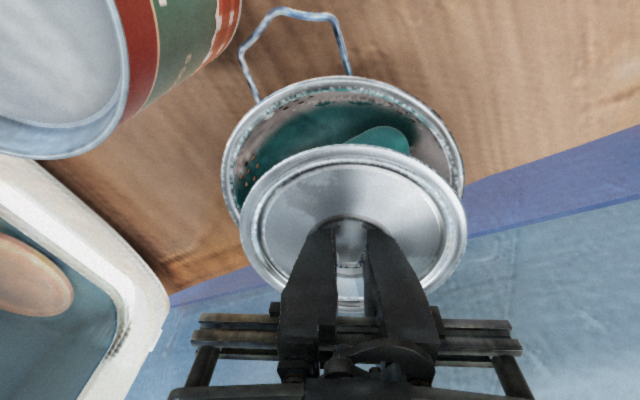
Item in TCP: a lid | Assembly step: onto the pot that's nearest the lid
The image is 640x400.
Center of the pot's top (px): [338, 200]
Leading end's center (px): [349, 242]
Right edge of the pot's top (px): [462, 203]
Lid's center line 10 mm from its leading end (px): [349, 258]
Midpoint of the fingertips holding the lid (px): [349, 251]
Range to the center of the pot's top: 13.4 cm
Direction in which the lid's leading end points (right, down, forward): [0.09, -0.59, 0.80]
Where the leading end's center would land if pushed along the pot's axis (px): [349, 239]
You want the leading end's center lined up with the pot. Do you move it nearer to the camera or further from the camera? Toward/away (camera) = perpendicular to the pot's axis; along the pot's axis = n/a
Nearer
